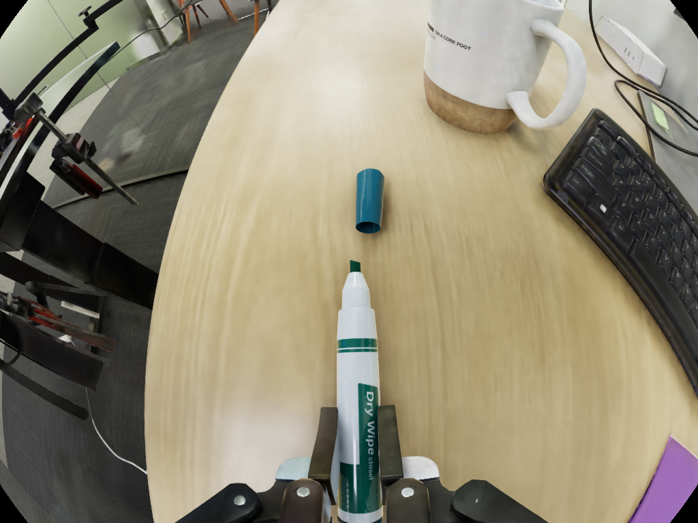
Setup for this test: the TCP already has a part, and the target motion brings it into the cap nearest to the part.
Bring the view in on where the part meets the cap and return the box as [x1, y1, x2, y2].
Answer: [270, 150, 440, 320]
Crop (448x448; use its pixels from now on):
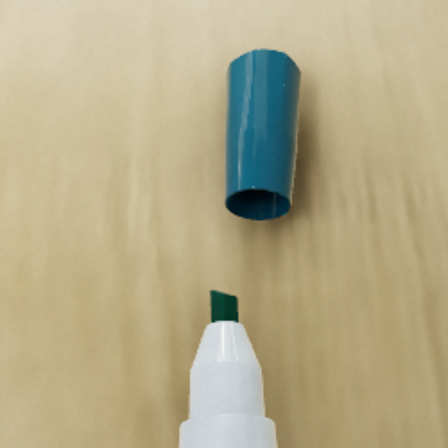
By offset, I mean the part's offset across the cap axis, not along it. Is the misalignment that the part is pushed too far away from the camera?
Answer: No
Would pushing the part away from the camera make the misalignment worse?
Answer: No
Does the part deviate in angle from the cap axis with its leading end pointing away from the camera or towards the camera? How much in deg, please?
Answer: Towards, 1 deg
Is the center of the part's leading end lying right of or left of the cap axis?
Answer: Left
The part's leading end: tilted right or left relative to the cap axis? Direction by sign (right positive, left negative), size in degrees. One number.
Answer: -5
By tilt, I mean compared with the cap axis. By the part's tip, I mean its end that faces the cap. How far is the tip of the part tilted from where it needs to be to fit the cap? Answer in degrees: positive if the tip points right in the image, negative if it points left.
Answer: -5°
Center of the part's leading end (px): [220, 288]
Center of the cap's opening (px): [257, 205]
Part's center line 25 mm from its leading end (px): [224, 428]
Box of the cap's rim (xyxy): [226, 189, 288, 219]
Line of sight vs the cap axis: 61 deg
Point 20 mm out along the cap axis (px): [253, 293]
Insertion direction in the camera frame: [0.07, -0.92, 0.37]
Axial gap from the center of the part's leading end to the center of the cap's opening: 25 mm
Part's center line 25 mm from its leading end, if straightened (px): [210, 427]
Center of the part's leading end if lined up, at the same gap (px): [252, 319]
